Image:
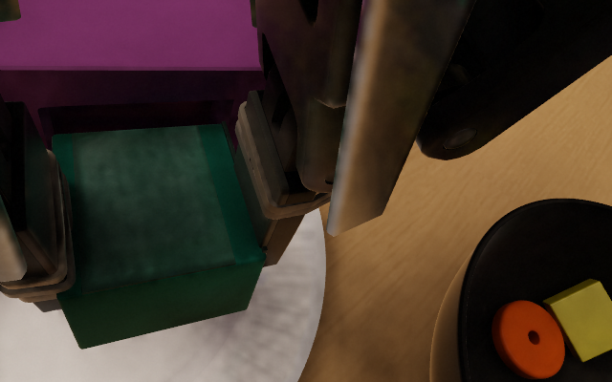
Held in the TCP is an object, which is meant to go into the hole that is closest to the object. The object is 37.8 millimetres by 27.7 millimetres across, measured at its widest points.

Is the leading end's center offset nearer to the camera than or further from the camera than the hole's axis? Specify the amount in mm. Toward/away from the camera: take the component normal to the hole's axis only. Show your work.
Leading end at (145, 163), hole at (143, 146)
Gap along the axis ≈ 3.6 mm
Pushed straight in, it lands at (144, 152)
Its miss has a component of 5.7 px further from the camera
Scale that way ≈ 2.45 px/mm
Offset = 5.7 / 2.45 = 2.3 mm
Answer: Further, 2.3 mm
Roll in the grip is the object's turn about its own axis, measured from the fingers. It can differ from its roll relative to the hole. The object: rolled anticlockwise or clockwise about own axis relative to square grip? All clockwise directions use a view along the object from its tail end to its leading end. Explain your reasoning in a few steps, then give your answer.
Across its leading end, its midline runs from (61, 171) to (219, 156)
Square in the fingers, that would run from (61, 172) to (219, 154)
So it's rolled about 2° clockwise
Answer: Clockwise
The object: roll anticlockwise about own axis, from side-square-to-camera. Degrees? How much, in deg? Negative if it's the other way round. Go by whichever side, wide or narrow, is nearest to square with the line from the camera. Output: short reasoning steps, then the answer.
Across its leading end, its midline runs from (61, 171) to (219, 156)
Square to the camera, that would run from (62, 175) to (220, 152)
So it's rolled about 4° clockwise
Answer: -4
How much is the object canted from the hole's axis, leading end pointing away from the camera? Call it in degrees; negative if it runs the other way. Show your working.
Leading end at (145, 163)
30 mm back along its center line: (165, 267)
If it were straight, that would be at (165, 271)
The difference has a component of 3.5 px nearer to the camera
At about 1.79 px/mm, that's 3.5 / 1.79 = 2.0 mm
Its tail end leans asin(2.0 / 30) = 4° that way, so its leading end points further from the camera
Answer: 4
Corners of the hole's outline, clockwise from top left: (34, 105), (234, 99), (217, 174), (60, 190)
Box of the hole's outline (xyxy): [34, 99, 234, 190]
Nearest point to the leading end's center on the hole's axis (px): (145, 157)
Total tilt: 4°
